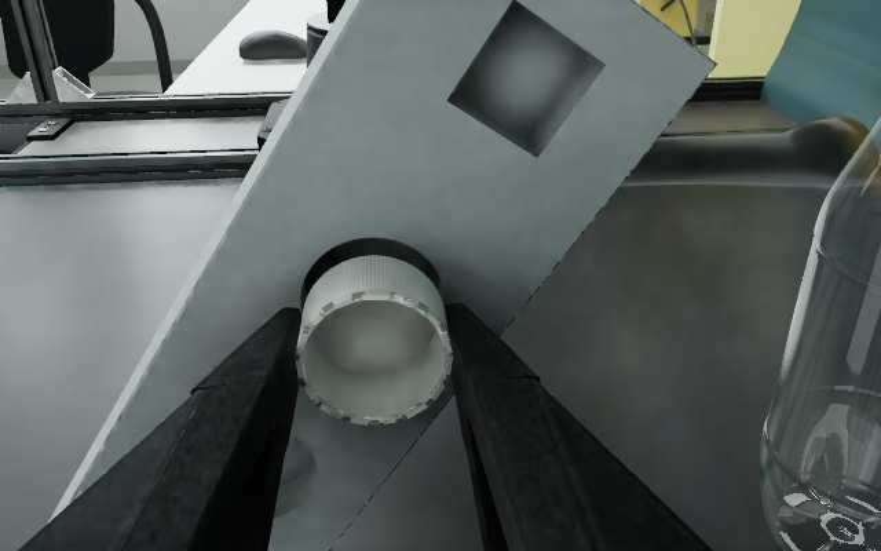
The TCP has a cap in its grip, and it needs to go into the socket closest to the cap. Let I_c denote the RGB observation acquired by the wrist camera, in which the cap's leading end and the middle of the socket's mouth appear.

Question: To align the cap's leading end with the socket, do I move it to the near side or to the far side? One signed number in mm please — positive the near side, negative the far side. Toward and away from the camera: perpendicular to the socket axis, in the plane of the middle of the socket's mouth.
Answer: 1.6

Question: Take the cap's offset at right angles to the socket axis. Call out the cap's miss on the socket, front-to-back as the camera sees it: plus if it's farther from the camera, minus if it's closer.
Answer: +1.6 mm

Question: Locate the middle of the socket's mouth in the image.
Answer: [373, 302]

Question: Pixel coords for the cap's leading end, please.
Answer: [374, 314]

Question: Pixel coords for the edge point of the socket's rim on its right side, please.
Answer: [444, 301]

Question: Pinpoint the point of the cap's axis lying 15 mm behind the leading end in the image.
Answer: [374, 353]

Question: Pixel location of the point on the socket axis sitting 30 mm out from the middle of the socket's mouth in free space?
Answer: [373, 386]

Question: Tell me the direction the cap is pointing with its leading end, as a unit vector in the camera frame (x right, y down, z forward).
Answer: [-0.09, -0.46, 0.88]

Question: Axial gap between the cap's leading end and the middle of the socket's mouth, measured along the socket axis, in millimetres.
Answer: 2.6 mm

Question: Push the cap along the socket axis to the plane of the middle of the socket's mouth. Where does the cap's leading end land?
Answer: [374, 308]

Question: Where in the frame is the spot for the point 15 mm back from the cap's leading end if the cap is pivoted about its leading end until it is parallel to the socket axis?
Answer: [374, 354]

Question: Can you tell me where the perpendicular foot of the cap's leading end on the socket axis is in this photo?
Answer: [373, 308]
